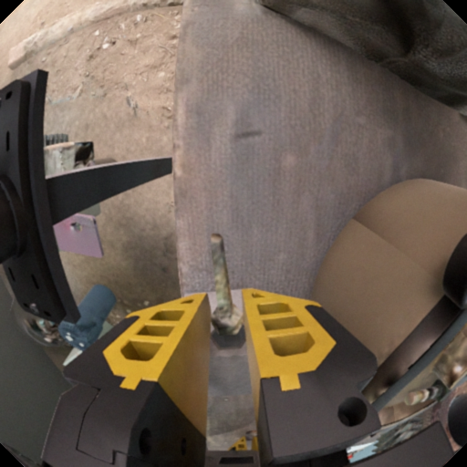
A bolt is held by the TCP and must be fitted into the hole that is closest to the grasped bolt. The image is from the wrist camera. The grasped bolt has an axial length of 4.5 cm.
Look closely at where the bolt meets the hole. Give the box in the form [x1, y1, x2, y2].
[110, 140, 360, 390]
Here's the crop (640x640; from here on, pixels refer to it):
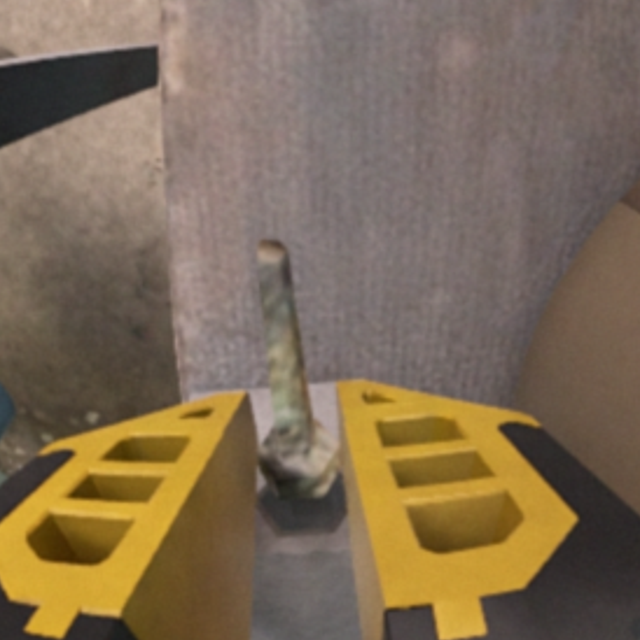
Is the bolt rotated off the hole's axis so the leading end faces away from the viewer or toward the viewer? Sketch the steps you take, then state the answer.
If it were straight, the bolt would be seen about 45° from end-on
It's seen about 39° from end-on
Its rear end leans 45 - 39 = 6° toward the viewer, so its leading end points away from the viewer
So: away
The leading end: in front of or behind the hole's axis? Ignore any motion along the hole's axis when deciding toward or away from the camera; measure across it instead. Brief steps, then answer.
Leading end at (300, 469), hole at (305, 497)
Gap along the axis ≈ 15.8 mm
Pushed straight in, it lands at (310, 522)
Its miss has a component of 25.4 px toward the viewer
Scale that way ≈ 3.56 px/mm
Offset = 25.4 / 3.56 = 7.1 mm
So: in front
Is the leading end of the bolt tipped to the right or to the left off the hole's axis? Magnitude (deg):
right, 1°
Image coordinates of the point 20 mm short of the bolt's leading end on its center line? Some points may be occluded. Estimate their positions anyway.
(284, 391)
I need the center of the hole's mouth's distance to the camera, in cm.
11.9 cm
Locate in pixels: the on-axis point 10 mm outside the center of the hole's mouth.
(299, 464)
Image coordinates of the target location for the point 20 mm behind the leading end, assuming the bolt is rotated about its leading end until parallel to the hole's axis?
(285, 382)
